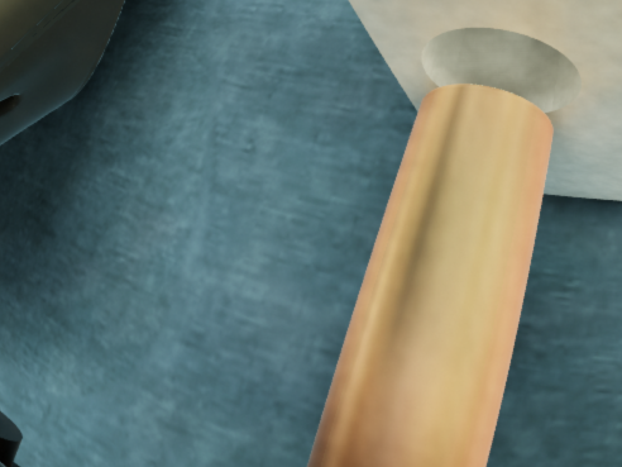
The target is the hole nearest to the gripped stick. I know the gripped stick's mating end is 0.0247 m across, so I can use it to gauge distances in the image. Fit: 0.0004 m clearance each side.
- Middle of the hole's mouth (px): (500, 76)
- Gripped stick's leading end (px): (487, 118)
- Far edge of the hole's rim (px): (492, 110)
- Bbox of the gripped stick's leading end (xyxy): [422, 81, 553, 148]
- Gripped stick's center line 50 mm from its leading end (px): (415, 398)
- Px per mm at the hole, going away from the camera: 3.1
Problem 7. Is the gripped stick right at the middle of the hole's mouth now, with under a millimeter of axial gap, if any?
Yes
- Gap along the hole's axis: 0.8 mm
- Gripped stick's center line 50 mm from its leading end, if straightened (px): (420, 398)
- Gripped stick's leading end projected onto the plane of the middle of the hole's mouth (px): (487, 114)
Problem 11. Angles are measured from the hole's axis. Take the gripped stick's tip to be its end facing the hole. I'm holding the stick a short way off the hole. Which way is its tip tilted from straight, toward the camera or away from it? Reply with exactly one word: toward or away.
away
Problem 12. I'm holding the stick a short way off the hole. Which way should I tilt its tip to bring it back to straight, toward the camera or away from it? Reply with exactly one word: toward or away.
toward
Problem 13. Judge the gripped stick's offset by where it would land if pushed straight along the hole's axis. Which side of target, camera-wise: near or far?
Far.
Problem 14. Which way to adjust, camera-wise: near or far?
Near.
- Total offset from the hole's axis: 14.8 mm
